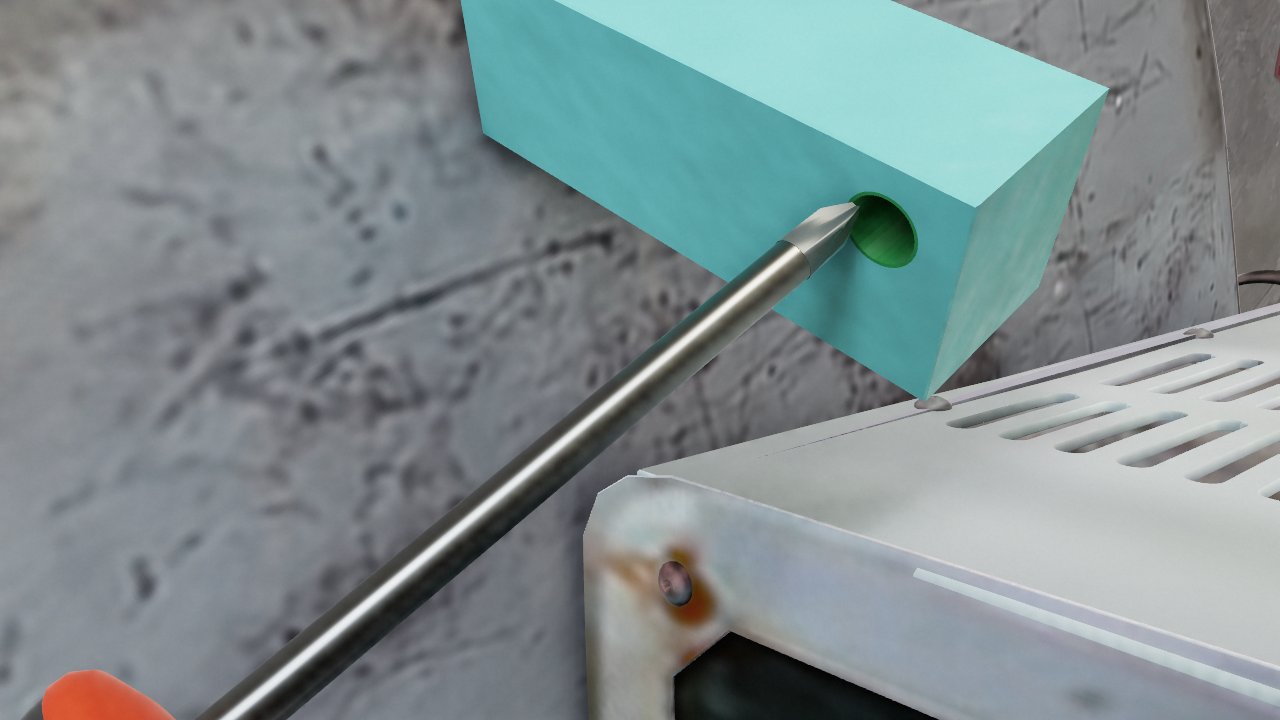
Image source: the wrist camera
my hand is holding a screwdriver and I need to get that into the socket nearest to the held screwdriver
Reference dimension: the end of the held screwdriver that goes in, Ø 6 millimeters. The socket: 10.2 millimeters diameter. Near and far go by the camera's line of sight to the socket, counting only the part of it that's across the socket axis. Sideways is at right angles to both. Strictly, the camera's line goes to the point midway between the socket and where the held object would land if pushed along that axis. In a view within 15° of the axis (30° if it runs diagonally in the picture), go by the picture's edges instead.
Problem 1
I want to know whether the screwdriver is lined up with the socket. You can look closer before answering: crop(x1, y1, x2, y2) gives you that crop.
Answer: crop(710, 70, 940, 300)
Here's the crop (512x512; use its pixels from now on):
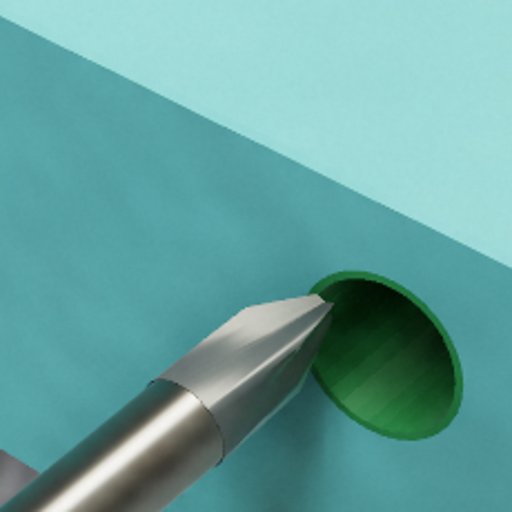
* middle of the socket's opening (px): (379, 356)
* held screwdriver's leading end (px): (324, 306)
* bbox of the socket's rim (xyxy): [307, 278, 455, 432]
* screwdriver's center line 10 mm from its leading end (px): (207, 403)
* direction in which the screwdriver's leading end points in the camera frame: [0.73, -0.59, 0.35]
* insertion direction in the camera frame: [0.69, -0.55, 0.47]
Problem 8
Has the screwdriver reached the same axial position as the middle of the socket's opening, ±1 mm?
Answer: yes
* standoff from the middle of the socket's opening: 0.6 mm
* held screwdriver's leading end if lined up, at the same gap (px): (372, 362)
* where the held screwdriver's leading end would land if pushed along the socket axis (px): (331, 301)
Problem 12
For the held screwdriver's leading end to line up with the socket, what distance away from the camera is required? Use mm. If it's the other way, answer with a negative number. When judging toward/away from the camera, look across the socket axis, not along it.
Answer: -0.1
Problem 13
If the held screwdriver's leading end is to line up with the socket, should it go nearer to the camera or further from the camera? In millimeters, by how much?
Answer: 0.1 mm nearer
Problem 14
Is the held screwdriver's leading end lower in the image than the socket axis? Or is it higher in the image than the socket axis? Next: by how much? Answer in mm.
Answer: 4.2 mm higher
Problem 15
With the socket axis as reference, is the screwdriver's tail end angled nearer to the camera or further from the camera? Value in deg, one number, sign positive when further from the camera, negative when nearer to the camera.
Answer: 8
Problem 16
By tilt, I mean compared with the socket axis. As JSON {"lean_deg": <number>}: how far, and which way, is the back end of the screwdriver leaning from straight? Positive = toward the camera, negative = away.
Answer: {"lean_deg": -8}
